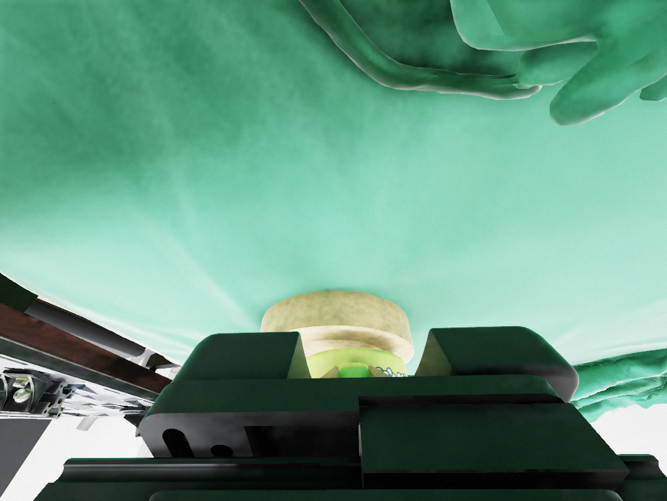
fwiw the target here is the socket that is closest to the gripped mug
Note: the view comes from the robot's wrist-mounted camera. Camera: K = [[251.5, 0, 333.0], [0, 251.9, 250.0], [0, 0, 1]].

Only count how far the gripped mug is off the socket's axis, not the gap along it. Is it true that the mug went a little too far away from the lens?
No
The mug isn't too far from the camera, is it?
No, it isn't.
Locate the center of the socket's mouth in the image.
[335, 358]
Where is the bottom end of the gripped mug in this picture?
[351, 365]
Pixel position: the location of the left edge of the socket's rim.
[285, 359]
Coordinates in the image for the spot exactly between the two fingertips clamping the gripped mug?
[351, 372]
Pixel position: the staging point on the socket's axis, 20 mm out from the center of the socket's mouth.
[335, 383]
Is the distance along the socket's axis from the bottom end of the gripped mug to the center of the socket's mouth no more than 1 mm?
No
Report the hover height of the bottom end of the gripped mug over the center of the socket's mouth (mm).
12.1 mm
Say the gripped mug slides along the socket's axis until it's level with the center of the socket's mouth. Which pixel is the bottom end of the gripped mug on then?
[350, 350]
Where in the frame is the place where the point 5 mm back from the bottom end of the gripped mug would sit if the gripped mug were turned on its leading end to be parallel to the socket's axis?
[351, 372]
